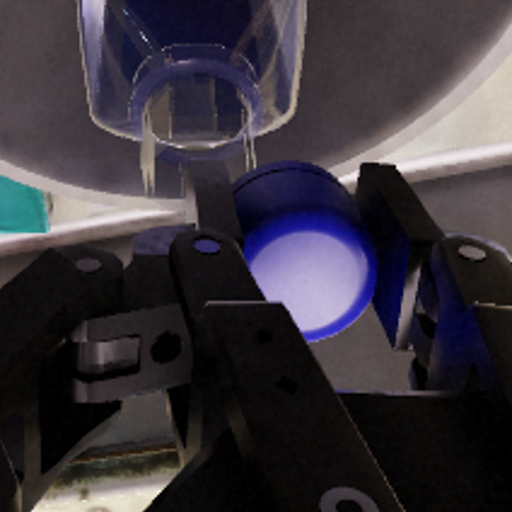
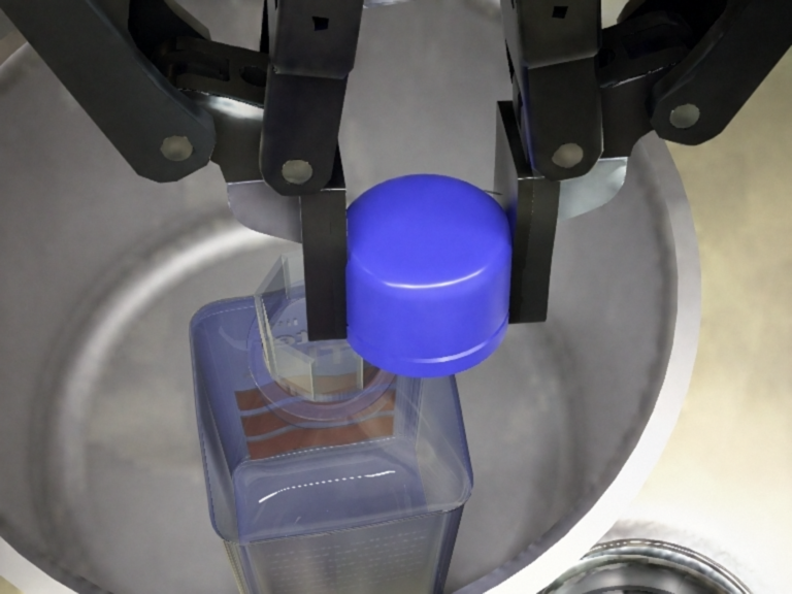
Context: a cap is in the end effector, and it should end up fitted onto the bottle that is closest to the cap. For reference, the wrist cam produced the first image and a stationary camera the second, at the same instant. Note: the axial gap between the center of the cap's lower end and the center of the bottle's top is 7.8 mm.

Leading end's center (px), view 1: [284, 228]
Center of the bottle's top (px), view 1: [199, 175]
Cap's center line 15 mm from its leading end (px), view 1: [296, 262]
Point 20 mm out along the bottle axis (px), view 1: [203, 243]
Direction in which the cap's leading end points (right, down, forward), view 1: [-0.03, -0.37, 0.93]
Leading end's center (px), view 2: [424, 312]
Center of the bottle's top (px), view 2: [321, 302]
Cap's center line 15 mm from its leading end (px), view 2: [424, 255]
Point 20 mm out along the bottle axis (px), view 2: [318, 254]
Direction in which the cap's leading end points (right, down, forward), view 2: [0.01, 0.69, 0.72]
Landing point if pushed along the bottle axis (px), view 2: [422, 329]
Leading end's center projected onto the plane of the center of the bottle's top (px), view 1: [280, 202]
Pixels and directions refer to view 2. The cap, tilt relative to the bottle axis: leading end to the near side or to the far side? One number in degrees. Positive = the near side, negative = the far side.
+18
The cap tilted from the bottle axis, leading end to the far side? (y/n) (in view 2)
No
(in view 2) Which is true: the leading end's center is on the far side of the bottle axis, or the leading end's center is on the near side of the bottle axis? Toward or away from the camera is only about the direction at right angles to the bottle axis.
Near side
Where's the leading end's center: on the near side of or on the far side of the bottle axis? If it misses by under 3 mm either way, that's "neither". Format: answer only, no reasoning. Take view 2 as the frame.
Near side
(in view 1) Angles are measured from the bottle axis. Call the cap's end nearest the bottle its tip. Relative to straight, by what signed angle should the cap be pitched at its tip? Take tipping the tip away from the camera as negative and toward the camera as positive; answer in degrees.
+18°
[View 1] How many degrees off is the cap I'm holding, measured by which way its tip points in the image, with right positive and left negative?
-3°
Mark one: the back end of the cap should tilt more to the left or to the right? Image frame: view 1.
left
